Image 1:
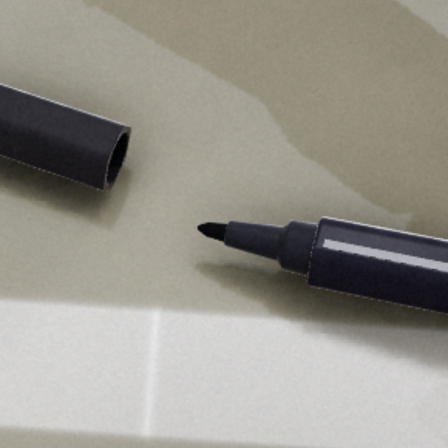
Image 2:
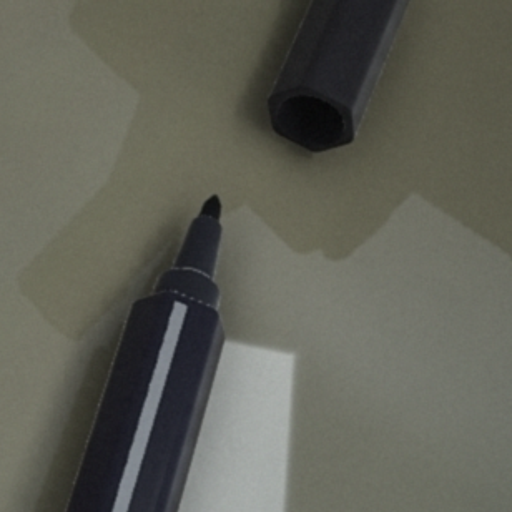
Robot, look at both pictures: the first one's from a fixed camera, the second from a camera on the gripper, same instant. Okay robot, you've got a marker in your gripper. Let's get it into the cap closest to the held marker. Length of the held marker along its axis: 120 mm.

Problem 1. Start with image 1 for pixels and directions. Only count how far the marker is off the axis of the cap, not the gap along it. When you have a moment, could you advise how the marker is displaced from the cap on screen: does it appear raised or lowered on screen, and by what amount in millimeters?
Lowered, 5.9 mm
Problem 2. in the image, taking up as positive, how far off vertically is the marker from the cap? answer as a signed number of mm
-5.9 mm
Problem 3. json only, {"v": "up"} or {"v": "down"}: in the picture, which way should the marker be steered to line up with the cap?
{"v": "up"}
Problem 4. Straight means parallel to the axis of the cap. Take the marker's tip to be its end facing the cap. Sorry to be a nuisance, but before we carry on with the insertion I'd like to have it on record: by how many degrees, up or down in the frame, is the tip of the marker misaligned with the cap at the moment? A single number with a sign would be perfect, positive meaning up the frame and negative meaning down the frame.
-7.6°
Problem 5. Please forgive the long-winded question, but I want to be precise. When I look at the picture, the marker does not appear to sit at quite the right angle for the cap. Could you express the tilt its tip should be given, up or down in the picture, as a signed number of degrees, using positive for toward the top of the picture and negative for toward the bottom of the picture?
+7.6°
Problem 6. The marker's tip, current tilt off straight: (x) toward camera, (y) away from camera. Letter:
y
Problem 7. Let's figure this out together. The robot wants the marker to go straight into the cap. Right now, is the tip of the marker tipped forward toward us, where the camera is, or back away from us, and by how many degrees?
Back away from us, 2.8 degrees.
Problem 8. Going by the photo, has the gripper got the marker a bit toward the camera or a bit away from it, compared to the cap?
A bit toward the camera, 3.5 mm.
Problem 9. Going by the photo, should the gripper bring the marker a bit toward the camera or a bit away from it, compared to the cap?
A bit away from the camera, 3.5 mm.
